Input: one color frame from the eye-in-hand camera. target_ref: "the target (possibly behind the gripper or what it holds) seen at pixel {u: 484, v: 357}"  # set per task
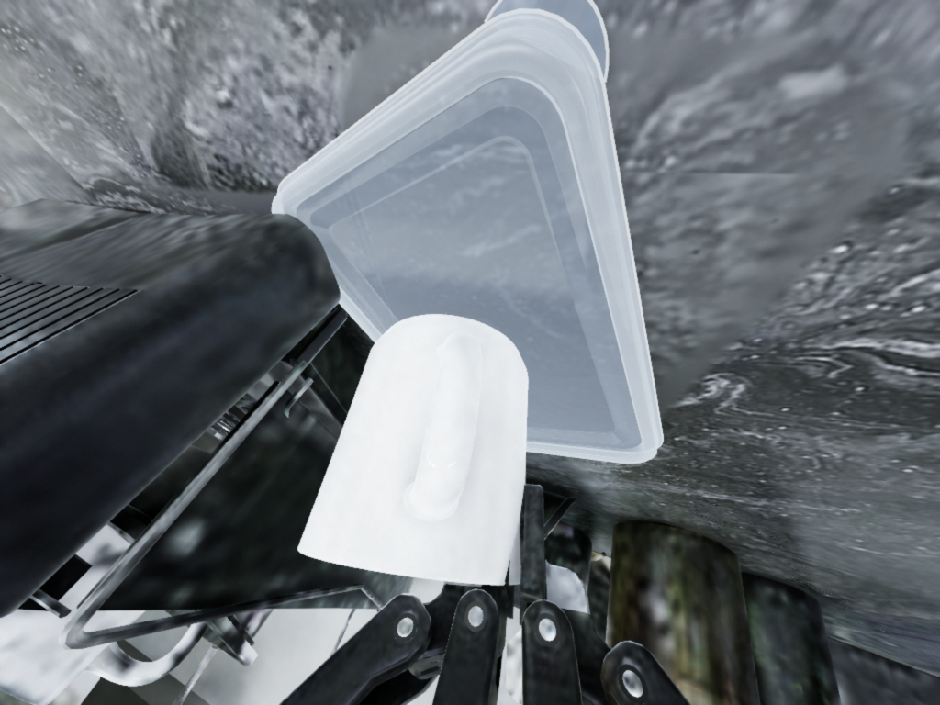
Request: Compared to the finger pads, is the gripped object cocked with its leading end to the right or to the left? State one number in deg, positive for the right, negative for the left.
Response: 0
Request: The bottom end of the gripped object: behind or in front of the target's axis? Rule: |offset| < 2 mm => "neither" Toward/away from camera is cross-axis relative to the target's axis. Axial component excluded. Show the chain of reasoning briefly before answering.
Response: Leading end at [452, 355], target at [484, 357]
Gap along the axis ≈ 10.2 mm
Pushed straight in, it lands at [459, 340]
Its miss has a component of 5.1 px toward the viewer
Scale that way ≈ 1.11 px/mm
Offset = 5.1 / 1.11 = 4.6 mm
=> in front
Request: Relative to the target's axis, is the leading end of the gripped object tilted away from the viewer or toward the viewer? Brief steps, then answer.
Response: If it were straight, the gripped object would be seen about 56° from end-on
It's seen about 60° from end-on
Its rear end leans 60 - 56 = 4° away from the viewer, so its leading end points toward the viewer
=> toward
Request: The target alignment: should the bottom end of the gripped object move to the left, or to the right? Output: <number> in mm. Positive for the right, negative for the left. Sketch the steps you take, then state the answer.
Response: Leading end at [452, 355], target at [484, 357]
Gap along the axis ≈ 10.2 mm
Pushed straight in, it lands at [459, 340]
Its miss has a component of 30.1 px to the left
Scale that way ≈ 1.87 px/mm
Offset = 30.1 / 1.87 = 16.1 mm
=> 16.1
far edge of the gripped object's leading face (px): [441, 381]
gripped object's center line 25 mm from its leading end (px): [444, 400]
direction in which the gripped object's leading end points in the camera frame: [0.12, -0.85, 0.51]
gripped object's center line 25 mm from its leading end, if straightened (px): [432, 395]
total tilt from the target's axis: 15 deg
